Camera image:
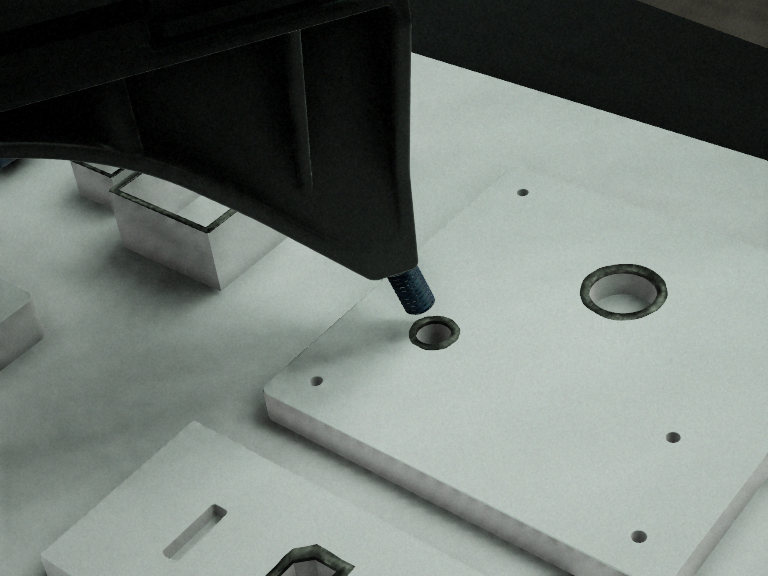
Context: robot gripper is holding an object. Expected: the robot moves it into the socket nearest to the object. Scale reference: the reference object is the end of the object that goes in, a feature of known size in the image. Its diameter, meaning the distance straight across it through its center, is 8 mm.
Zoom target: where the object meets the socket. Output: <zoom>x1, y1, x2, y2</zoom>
<zoom>360, 260, 470, 370</zoom>
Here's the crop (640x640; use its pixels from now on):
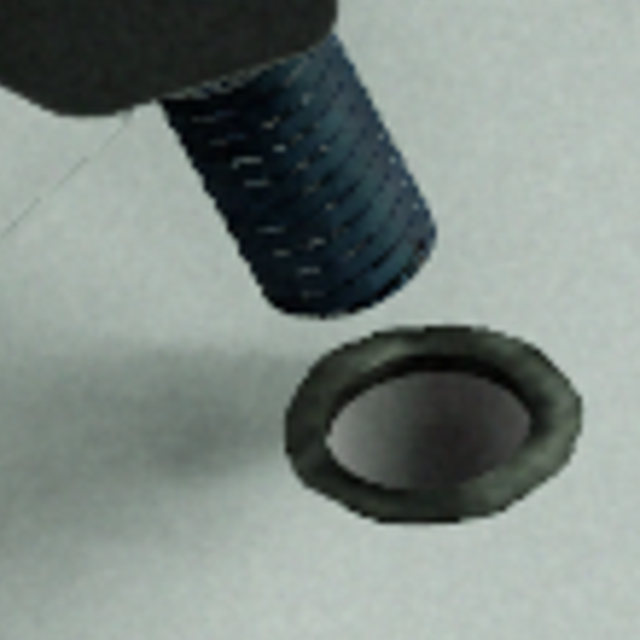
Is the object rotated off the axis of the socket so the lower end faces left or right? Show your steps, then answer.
Lower end at [351, 261]
10 mm back along its center line: [259, 91]
If it were straight, that would be at [329, 80]
The difference has a component of 71.0 px left
At about 23.81 px/mm, that's 71.0 / 23.81 = 3.0 mm
Its top leans asin(3.0 / 10) = 17° that way, so its lower end points right
=> Right
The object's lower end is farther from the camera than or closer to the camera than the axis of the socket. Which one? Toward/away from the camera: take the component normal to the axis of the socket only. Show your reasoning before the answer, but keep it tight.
Lower end at [351, 261], socket at [427, 420]
Gap along the axis ≈ 7.6 mm
Pushed straight in, it lands at [368, 395]
Its miss has a component of 32.8 px farther from the camera
Scale that way ≈ 15.2 px/mm
Offset = 32.8 / 15.2 = 2.2 mm
=> Farther
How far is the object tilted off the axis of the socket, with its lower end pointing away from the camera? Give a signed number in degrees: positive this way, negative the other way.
-2
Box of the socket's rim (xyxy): [326, 352, 529, 489]
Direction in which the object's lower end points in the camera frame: [0.40, 0.72, 0.56]
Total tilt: 18°
